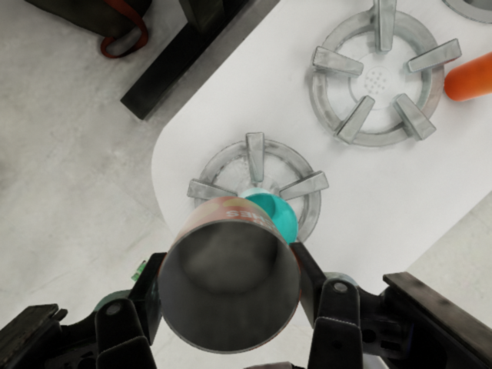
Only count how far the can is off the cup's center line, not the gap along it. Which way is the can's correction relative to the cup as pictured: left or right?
Right
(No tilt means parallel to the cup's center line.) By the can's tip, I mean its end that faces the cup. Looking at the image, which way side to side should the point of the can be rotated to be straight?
Right
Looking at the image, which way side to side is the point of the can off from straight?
Left
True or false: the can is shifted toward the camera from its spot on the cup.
False
